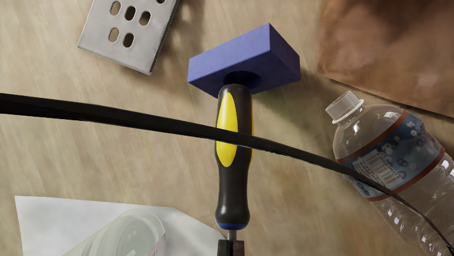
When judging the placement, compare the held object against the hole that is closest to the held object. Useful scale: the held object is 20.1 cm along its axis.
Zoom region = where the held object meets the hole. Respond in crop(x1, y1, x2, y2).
crop(170, 40, 330, 200)
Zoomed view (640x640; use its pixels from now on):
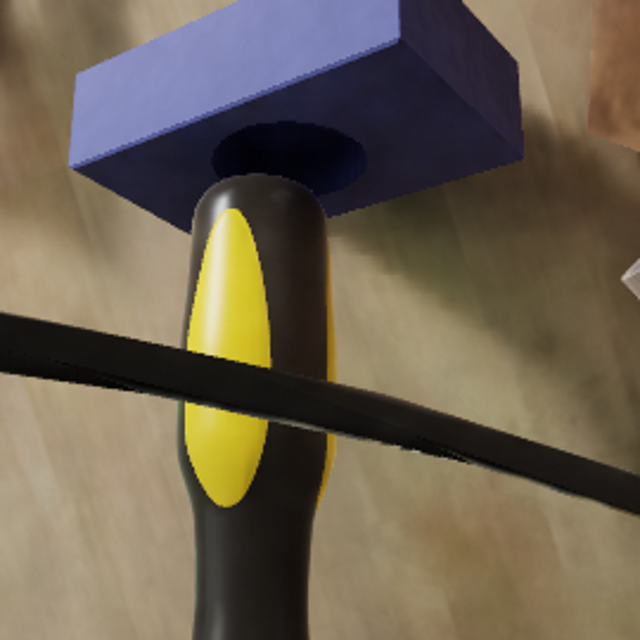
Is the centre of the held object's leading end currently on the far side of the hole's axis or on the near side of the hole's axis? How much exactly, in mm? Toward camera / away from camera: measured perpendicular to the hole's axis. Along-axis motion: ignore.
Far side, 0.1 mm
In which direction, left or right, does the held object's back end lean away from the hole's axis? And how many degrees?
0 degrees
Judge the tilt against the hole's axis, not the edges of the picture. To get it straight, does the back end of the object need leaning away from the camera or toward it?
Toward the camera
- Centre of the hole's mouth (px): [289, 162]
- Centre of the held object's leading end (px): [260, 185]
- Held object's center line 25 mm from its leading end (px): [257, 317]
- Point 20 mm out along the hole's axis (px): [288, 262]
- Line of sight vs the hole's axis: 61 degrees
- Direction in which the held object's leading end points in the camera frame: [0.03, -0.97, 0.26]
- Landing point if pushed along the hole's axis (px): [260, 162]
